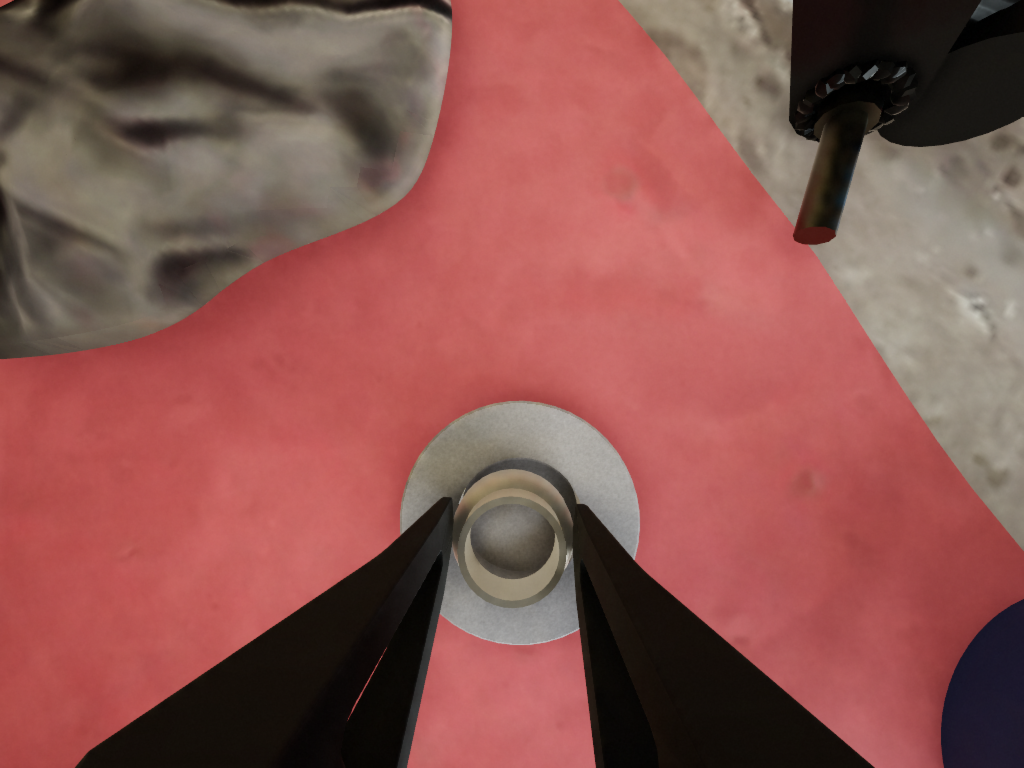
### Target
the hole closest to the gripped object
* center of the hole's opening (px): (519, 521)
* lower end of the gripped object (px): (512, 528)
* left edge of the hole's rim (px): (456, 522)
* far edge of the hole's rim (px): (520, 586)
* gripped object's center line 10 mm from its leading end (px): (512, 540)
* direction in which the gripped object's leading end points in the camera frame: [0.02, 0.05, 1.00]
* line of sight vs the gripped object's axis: 20 deg
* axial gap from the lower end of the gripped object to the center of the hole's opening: 4.7 mm
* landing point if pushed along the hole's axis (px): (512, 523)
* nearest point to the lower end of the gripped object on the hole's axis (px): (519, 526)
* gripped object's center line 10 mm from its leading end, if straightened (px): (512, 540)
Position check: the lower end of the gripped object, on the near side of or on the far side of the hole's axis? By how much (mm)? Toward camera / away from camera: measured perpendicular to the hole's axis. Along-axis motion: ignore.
far side, 0.5 mm
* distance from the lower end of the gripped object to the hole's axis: 2.3 mm
